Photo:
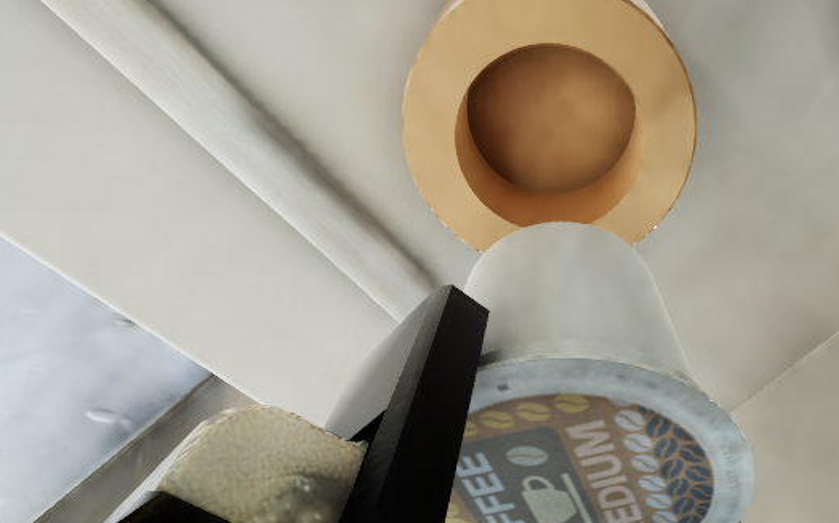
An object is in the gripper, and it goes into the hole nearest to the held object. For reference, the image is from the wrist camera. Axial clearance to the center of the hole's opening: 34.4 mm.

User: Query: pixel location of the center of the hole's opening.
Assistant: (549, 146)
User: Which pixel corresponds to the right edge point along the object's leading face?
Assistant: (655, 307)
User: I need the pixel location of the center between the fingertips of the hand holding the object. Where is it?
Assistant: (561, 432)
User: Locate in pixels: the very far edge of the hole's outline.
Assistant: (548, 231)
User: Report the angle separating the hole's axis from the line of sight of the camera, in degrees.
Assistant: 21
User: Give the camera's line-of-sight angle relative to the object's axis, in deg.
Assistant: 36
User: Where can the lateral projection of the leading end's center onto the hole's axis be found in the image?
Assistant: (546, 220)
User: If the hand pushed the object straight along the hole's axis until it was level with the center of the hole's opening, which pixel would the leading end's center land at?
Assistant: (561, 221)
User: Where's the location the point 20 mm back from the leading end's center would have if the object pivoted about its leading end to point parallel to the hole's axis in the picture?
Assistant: (560, 375)
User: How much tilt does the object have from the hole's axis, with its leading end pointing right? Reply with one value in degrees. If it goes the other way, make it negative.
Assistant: -1
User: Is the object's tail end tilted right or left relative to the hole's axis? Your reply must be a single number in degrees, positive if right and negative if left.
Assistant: 1
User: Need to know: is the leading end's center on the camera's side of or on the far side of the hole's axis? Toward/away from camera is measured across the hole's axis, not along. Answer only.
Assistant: Far side
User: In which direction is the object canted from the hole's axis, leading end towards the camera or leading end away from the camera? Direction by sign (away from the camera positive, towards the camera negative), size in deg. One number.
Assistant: 0
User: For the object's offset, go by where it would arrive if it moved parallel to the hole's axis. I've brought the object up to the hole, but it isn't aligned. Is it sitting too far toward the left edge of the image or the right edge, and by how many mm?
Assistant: The right edge, 3.0 mm
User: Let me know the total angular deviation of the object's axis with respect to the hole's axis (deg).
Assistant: 1
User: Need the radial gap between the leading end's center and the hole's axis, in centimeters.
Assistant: 1.80
